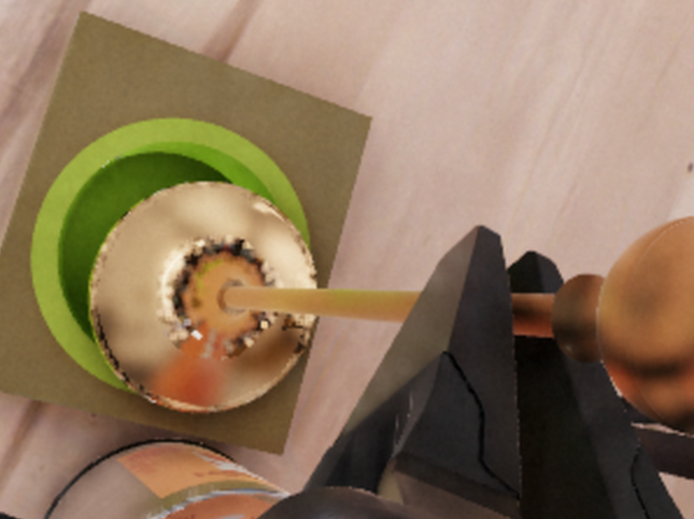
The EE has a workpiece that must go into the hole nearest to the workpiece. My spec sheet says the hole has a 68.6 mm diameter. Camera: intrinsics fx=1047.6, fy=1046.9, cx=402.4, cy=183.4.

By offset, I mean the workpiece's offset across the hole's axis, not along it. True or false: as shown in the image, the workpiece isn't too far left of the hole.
True
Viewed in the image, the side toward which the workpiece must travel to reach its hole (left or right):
Left
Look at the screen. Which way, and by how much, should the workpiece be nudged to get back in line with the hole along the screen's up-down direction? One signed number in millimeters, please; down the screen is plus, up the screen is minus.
-11.6 mm
